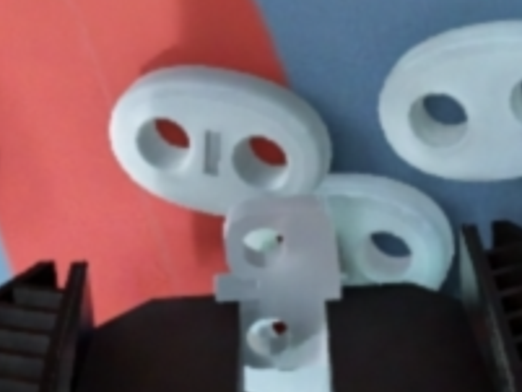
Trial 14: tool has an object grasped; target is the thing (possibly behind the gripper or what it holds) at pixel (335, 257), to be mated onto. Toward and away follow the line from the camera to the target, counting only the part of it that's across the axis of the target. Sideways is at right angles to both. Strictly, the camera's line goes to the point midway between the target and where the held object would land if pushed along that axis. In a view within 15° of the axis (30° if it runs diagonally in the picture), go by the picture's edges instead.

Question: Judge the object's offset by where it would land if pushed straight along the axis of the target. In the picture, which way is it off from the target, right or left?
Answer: left
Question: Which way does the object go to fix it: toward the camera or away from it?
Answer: Toward the camera, 2 mm.
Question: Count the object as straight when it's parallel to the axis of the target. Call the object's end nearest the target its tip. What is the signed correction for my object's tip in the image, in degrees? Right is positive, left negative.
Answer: 17°
